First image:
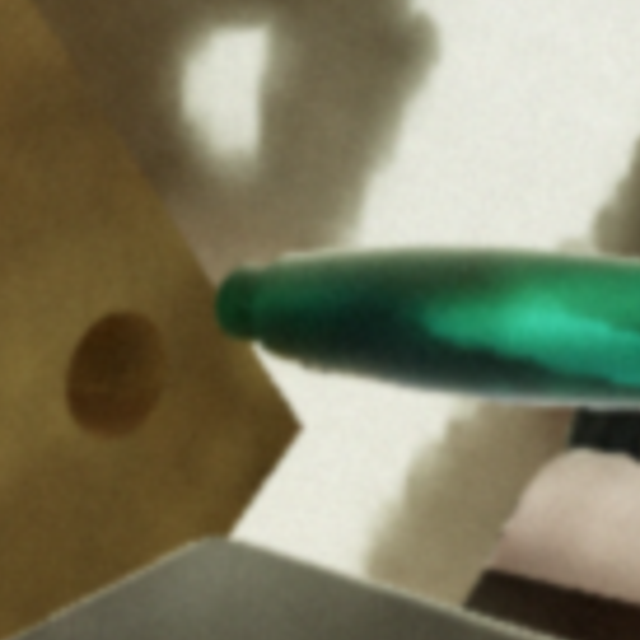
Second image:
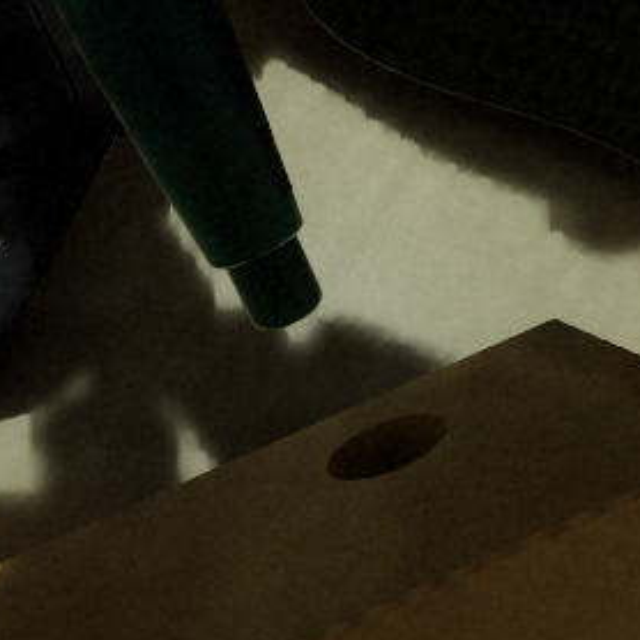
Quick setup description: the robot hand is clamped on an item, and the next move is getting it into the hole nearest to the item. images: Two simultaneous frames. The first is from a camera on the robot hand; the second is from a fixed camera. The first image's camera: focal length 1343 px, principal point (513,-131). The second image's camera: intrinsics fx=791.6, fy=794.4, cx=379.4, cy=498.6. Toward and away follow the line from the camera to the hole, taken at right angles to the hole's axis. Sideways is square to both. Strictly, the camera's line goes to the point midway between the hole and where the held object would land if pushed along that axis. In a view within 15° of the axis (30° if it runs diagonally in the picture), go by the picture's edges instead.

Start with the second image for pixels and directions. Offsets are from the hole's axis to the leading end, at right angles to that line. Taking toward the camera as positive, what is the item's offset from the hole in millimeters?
-8 mm
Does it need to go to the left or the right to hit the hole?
right
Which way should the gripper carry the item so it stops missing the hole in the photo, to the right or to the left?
It should carry it to the right.
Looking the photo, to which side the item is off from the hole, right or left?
Left
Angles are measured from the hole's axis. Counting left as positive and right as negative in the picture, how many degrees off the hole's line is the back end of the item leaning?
2.7°
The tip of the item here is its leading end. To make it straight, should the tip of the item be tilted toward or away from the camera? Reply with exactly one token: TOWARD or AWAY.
TOWARD
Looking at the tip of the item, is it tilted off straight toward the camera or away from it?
Away
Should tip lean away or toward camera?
toward
